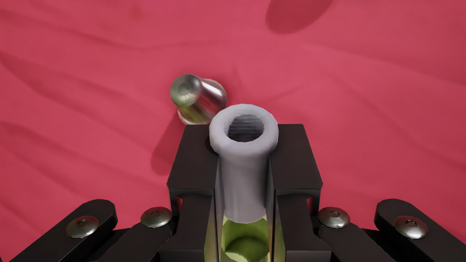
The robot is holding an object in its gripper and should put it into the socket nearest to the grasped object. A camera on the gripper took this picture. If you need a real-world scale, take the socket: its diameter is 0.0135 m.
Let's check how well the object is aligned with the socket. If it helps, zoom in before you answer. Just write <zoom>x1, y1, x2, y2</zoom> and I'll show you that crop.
<zoom>150, 82, 330, 262</zoom>
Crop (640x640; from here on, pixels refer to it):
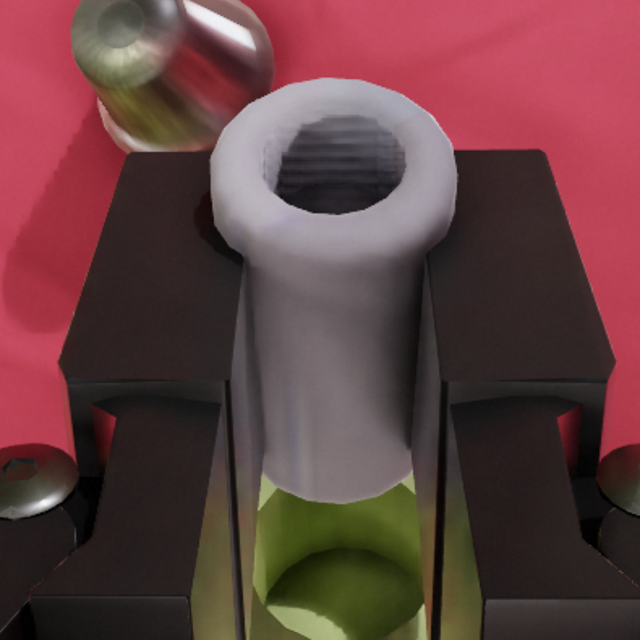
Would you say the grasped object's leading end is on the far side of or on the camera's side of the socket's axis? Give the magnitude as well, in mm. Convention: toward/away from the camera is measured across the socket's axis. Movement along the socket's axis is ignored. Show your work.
Leading end at (335, 420), socket at (343, 550)
Gap along the axis ≈ 14.5 mm
Pushed straight in, it lands at (339, 526)
Its miss has a component of 23.7 px away from the camera
Scale that way ≈ 13.23 px/mm
Offset = 23.7 / 13.23 = 1.8 mm
Final answer: Far side, 1.8 mm
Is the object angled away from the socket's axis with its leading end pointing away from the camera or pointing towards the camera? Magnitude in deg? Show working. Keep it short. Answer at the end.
If it were straight, the object would be seen about 31° from end-on
It's seen about 31° from end-on
Its back end leans 31 - 31 = 0°
Final answer: 0°
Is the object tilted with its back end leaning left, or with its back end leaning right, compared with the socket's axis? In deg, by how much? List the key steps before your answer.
Leading end at (335, 420)
20 mm back along its center line: (333, 218)
If it were straight, that would be at (328, 222)
The difference has a component of 5.4 px right
At about 19.26 px/mm, that's 5.4 / 19.26 = 0.3 mm
Its back end leans asin(0.3 / 20) = 1° that way, so its leading end points left
Final answer: Right, 1°
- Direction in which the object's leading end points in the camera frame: [0.03, 0.66, 0.75]
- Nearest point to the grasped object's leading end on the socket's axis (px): (339, 445)
